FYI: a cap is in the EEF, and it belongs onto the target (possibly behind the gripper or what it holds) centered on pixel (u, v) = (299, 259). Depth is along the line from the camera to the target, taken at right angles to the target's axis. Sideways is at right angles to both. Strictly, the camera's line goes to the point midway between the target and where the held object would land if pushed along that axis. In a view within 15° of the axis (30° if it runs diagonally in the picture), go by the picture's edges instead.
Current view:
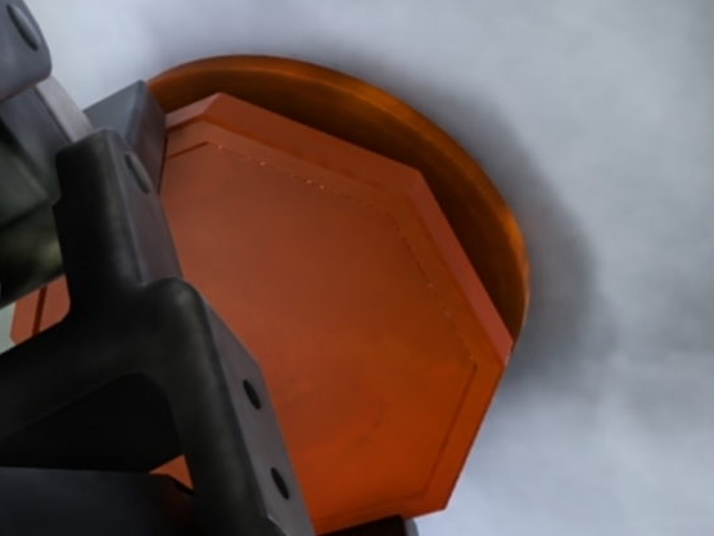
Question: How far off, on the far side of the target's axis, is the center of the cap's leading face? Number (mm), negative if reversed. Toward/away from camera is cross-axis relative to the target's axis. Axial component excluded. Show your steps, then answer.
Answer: Leading end at (263, 323), target at (299, 259)
Gap along the axis ≈ 13.3 mm
Pushed straight on, it lands at (299, 258)
Its miss has a component of 1.5 px nearer to the camera
Scale that way ≈ 4.59 px/mm
Offset = 1.5 / 4.59 = 0.3 mm
=> -0.3
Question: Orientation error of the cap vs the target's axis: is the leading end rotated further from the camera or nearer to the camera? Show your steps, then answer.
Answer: If it were straight, the cap would be seen about 52° from end-on
It's seen about 39° from end-on
Its rear end leans 52 - 39 = 13° nearer to the camera, so its leading end points further from the camera
=> Further
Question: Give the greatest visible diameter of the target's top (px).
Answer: 468
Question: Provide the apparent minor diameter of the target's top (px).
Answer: 309
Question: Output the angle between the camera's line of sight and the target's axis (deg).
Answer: 49
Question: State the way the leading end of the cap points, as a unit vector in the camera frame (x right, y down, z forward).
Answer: [0.20, -0.45, 0.87]
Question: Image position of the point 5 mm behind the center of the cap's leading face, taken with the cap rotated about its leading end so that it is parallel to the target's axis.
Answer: (249, 350)
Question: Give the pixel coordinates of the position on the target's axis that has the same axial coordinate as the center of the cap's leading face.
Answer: (263, 325)
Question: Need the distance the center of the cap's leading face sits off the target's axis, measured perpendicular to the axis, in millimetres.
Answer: 0.3
